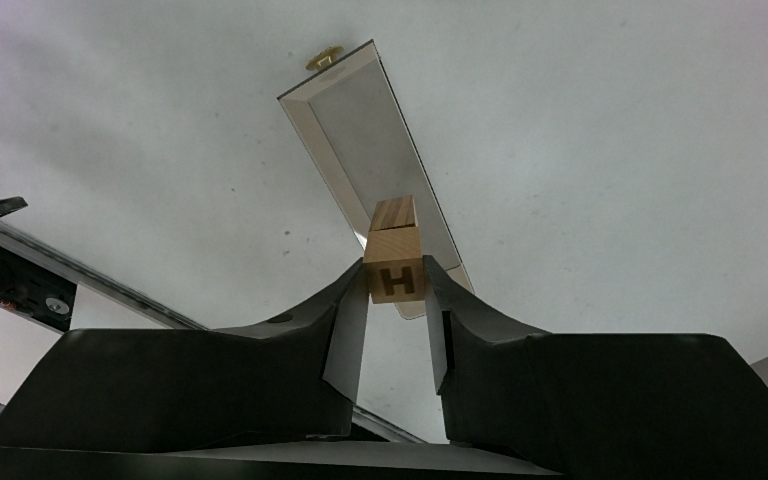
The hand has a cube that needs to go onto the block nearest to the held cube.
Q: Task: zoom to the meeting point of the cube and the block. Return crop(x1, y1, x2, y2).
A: crop(370, 160, 500, 290)
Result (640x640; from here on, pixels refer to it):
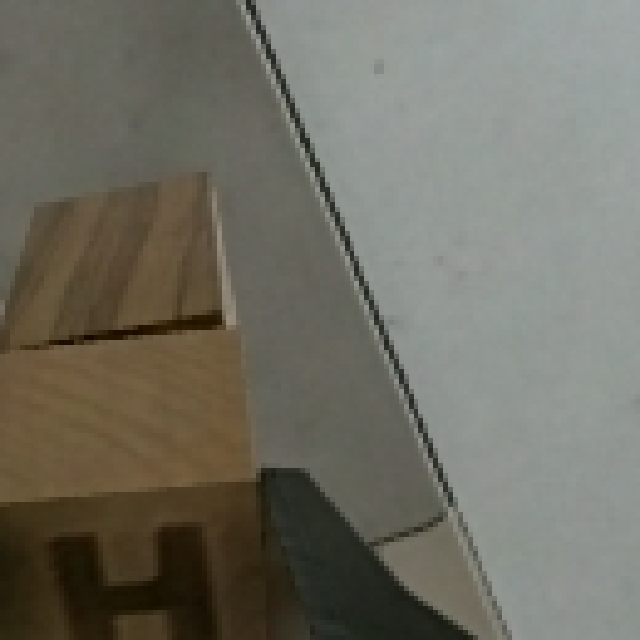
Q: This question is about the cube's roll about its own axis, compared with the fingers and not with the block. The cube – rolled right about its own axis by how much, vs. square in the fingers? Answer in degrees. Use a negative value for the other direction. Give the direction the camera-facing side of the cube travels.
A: -6
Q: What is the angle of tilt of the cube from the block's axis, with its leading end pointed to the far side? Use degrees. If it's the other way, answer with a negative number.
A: -7
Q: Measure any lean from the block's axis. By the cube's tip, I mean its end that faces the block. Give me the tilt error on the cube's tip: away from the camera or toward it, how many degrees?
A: Toward the camera, 7°
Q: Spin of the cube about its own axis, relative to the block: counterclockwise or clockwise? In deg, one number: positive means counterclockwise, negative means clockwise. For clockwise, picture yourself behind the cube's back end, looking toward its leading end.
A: -4
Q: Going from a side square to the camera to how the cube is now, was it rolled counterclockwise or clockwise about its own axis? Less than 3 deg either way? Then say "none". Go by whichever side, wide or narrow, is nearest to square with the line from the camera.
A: counterclockwise
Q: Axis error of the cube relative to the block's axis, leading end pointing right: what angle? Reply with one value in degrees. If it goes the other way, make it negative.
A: -1
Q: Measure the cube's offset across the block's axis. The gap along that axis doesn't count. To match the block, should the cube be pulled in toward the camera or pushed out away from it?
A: Pushed out
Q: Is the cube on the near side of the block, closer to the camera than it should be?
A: Yes
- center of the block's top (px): (129, 434)
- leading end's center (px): (131, 439)
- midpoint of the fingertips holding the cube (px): (123, 456)
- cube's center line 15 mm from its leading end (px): (129, 516)
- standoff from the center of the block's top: 4.2 mm
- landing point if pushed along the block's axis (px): (132, 423)
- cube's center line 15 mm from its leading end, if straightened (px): (128, 502)
